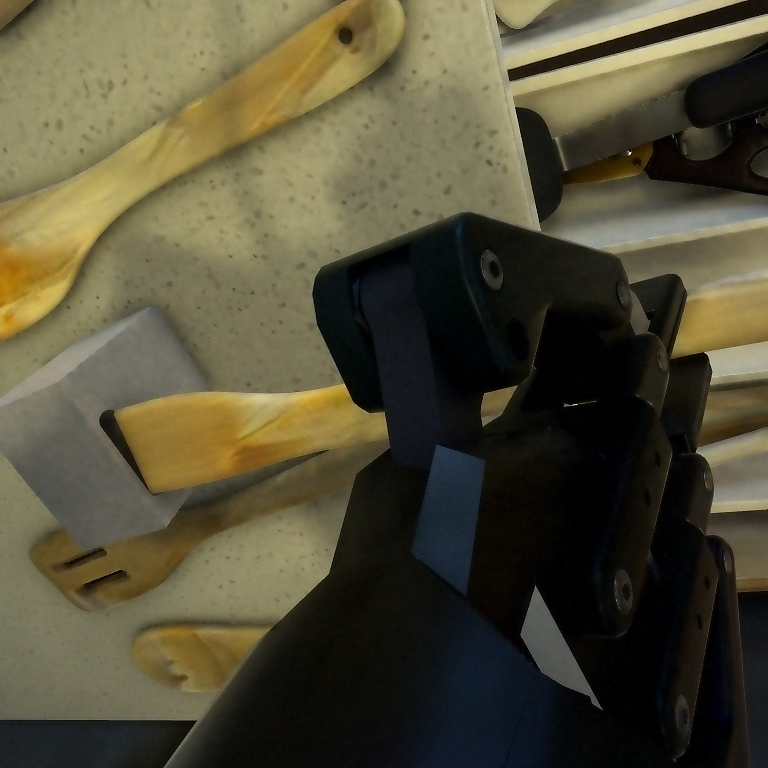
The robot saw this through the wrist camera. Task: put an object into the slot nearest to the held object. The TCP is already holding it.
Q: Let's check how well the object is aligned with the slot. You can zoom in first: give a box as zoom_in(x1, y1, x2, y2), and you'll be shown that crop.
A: zoom_in(40, 230, 420, 610)
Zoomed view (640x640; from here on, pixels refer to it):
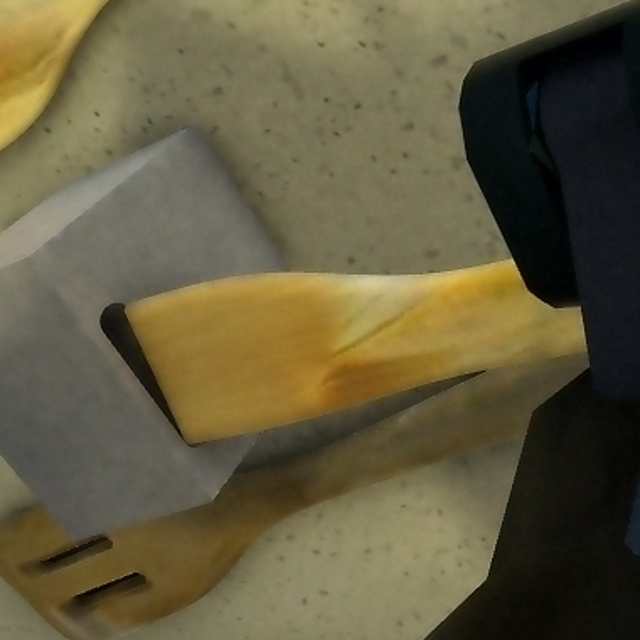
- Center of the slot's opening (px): [157, 376]
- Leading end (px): [159, 374]
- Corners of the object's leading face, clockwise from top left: [118, 308], [135, 300], [199, 437], [183, 448]
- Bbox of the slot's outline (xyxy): [100, 302, 210, 448]
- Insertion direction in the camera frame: [-0.87, 0.29, 0.39]
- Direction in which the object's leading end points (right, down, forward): [-0.83, 0.22, 0.52]
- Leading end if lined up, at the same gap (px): [159, 375]
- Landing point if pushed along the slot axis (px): [157, 375]
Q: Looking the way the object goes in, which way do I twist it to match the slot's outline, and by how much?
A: Counterclockwise, 13°
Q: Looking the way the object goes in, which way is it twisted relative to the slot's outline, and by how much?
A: Clockwise, 13°
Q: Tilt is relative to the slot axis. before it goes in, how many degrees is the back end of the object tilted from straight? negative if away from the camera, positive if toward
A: +8°
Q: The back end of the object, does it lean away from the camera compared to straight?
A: No
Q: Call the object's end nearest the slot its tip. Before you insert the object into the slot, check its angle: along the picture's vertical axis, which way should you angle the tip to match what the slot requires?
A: Down
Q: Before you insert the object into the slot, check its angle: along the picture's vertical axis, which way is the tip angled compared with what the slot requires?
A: Up
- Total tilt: 9 degrees
